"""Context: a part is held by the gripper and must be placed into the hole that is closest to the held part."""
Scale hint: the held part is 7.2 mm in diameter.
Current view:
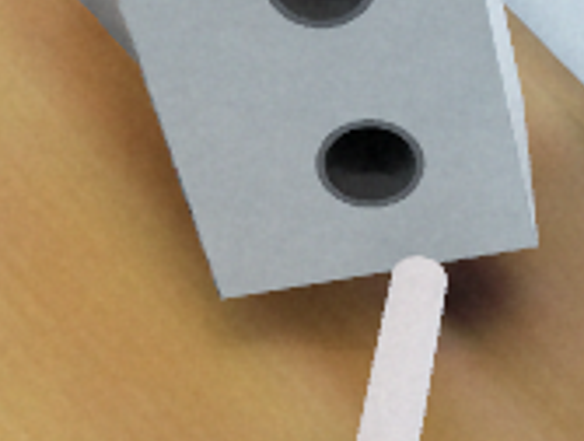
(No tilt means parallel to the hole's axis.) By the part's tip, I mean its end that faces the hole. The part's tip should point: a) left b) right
a

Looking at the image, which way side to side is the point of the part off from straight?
Right

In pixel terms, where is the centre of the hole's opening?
(370, 164)

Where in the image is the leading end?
(419, 276)

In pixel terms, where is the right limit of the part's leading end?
(447, 278)

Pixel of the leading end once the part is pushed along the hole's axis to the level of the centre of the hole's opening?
(417, 154)

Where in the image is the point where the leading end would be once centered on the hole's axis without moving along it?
(368, 286)

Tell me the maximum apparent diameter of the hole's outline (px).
92

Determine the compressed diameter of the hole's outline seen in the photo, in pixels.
74

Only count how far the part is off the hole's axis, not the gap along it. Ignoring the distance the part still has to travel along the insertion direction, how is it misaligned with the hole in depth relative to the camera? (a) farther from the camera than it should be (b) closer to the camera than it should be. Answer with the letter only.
b

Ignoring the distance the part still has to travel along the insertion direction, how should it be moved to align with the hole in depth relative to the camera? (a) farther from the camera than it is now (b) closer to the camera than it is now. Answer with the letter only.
a

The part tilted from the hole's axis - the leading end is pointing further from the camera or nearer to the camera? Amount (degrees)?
1.0° further

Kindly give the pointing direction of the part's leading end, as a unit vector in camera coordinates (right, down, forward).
[0.11, -0.58, 0.81]

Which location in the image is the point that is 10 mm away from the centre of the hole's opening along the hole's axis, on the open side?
(369, 206)

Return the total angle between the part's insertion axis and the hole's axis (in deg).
7.7
